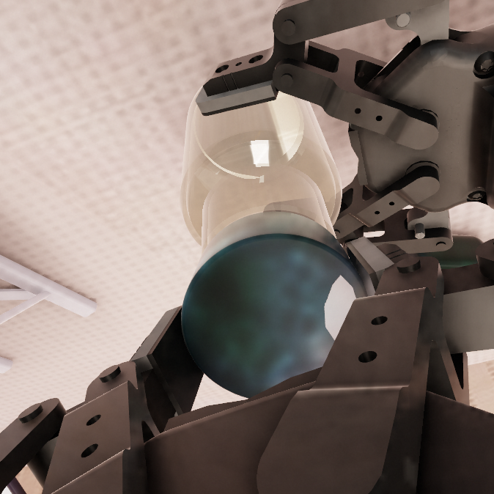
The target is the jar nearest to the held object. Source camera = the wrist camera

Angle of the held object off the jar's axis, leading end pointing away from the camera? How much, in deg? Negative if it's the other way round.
26

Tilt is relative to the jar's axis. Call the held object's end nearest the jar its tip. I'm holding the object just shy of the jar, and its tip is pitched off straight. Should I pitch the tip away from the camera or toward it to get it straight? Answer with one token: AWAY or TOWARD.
TOWARD

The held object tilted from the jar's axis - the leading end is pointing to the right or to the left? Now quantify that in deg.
right, 2°

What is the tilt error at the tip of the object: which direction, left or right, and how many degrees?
Right, 2°

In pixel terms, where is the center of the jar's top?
[270, 258]

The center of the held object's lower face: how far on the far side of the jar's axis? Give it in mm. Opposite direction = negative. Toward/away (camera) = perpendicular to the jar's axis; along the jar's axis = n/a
0.8

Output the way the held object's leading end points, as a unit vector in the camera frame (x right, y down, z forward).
[-0.01, -0.35, 0.94]

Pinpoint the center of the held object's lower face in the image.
[273, 287]

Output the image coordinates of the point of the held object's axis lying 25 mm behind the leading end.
[276, 321]

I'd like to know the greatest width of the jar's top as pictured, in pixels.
137 px

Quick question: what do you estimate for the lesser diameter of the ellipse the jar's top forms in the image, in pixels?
94 px

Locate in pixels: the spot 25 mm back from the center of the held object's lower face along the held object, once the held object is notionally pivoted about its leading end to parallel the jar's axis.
[282, 345]

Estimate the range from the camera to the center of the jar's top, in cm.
15.3 cm

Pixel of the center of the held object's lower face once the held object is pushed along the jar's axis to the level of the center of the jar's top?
[269, 259]
